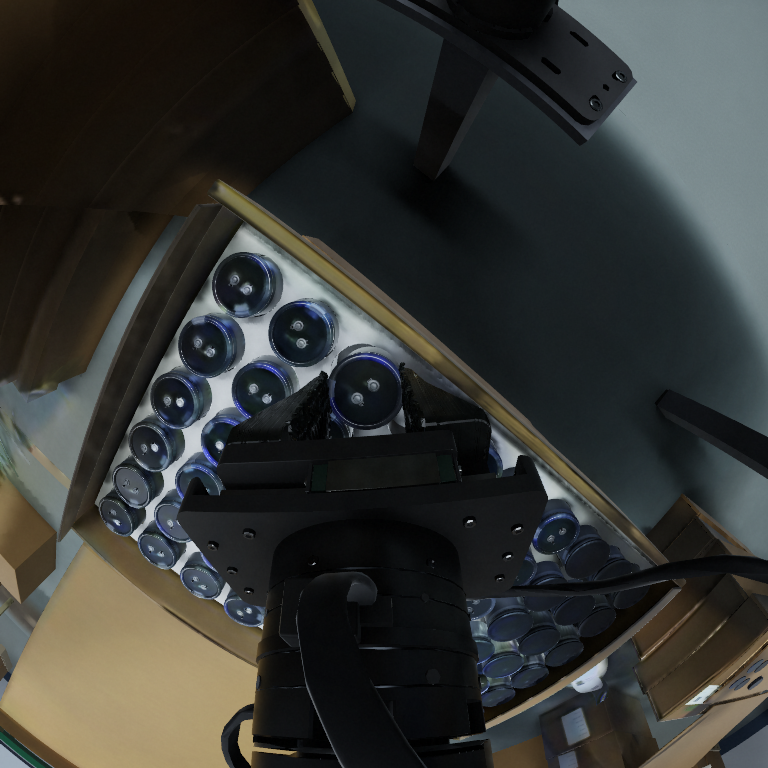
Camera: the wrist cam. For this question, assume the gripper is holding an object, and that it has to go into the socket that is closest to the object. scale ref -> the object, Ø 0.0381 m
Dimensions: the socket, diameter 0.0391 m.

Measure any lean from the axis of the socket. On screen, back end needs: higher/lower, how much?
Lower, 6°

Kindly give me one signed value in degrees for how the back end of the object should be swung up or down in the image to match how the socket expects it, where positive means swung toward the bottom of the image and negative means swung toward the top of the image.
+6°
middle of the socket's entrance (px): [361, 375]
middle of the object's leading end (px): [369, 377]
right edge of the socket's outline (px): [394, 375]
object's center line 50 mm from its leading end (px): [365, 392]
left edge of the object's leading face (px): [338, 377]
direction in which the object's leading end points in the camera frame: [0.01, -0.16, 0.99]

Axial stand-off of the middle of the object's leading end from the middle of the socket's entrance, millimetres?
Unclear from nearly end-on: roughly 0 to 12 mm. A side view would help.
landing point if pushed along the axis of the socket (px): [370, 376]
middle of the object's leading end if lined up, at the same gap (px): [361, 377]
